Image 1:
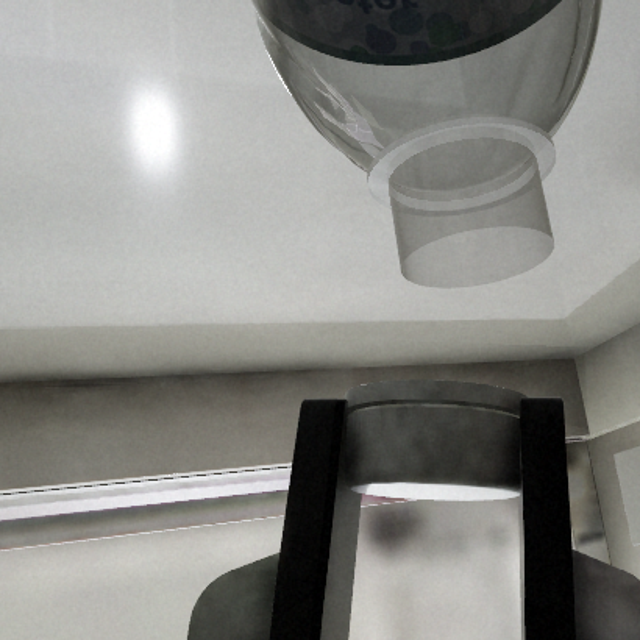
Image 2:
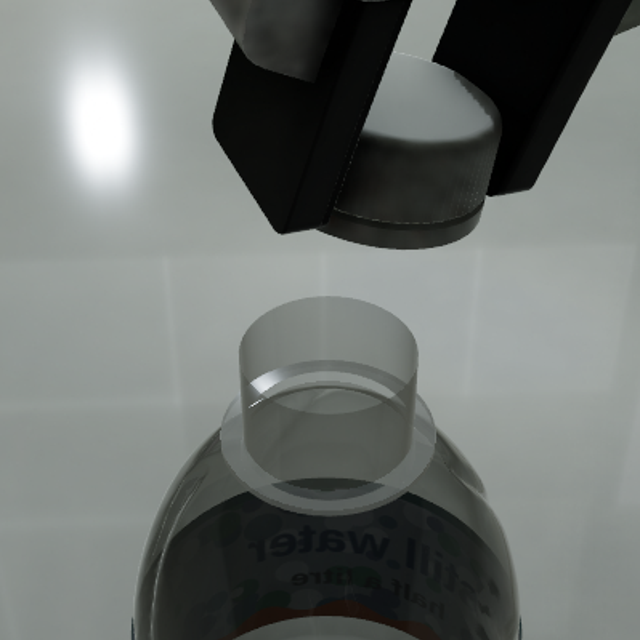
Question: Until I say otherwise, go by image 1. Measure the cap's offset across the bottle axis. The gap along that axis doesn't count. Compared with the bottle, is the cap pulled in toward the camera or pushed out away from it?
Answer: Pushed out
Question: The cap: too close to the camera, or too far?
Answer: Too far
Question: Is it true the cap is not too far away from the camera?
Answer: No
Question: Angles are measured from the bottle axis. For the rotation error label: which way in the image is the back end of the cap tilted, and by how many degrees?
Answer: Left, 11°
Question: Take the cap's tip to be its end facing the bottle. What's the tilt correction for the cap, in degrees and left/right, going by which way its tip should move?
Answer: 11° left
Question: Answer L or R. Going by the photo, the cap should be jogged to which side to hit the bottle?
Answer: R
